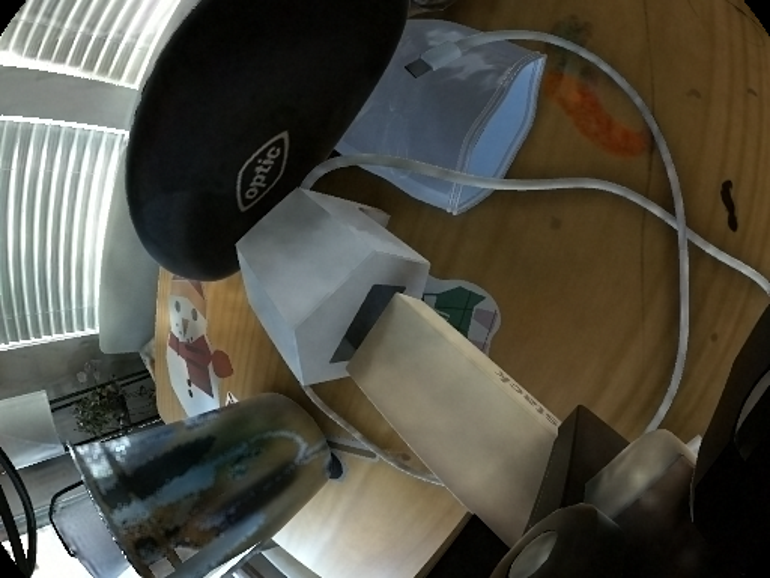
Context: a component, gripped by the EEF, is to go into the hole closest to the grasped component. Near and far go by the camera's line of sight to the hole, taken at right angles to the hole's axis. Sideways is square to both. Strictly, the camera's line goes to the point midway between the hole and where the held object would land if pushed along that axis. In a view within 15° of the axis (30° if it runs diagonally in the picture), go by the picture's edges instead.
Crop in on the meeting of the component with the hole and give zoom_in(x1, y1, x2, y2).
zoom_in(200, 190, 580, 570)
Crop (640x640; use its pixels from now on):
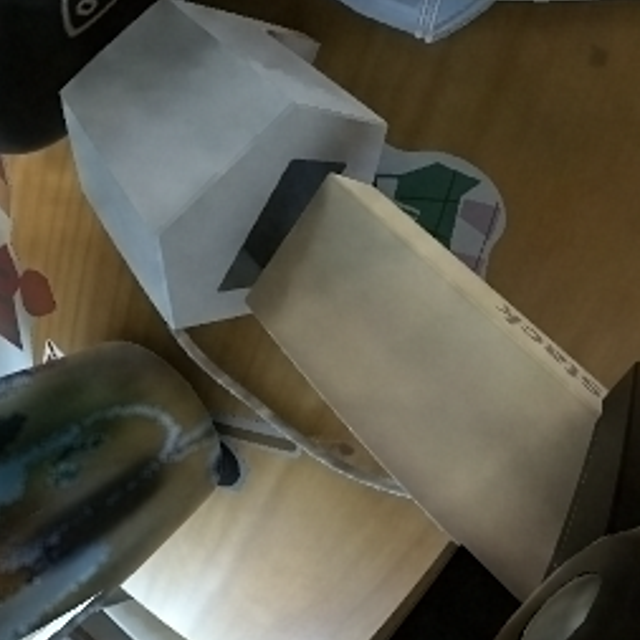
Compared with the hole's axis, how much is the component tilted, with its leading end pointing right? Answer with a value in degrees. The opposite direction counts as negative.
1
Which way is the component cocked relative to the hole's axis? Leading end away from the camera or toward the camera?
Away
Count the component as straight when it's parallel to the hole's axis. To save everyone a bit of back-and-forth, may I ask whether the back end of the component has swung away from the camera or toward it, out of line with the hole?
Toward
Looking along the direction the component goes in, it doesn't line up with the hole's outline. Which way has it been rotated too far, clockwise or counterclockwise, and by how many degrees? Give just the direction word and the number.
clockwise 7
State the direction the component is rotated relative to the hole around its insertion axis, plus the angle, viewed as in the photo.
clockwise, 7°
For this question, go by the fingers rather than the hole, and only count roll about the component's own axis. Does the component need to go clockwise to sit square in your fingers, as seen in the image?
No
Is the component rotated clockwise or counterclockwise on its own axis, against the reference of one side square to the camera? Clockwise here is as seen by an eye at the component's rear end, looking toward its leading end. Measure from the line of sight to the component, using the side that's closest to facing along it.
Counterclockwise
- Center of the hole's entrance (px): (281, 228)
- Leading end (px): (308, 242)
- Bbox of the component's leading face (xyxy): [240, 170, 373, 300]
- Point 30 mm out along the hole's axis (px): (415, 365)
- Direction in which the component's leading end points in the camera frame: [-0.60, -0.54, 0.59]
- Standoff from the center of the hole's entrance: 4.9 mm
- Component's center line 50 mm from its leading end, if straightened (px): (550, 479)
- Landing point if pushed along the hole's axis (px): (289, 222)
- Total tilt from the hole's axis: 5°
